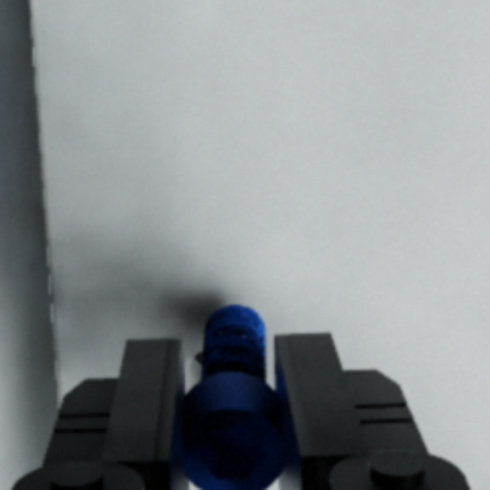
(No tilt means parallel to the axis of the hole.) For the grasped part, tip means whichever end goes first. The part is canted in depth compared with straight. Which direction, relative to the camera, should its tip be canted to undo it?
Away from the camera

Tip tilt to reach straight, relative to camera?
10° away from the camera.

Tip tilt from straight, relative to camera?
10° toward the camera.

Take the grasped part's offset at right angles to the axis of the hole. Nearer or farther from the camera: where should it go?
farther

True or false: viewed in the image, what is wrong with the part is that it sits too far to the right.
True
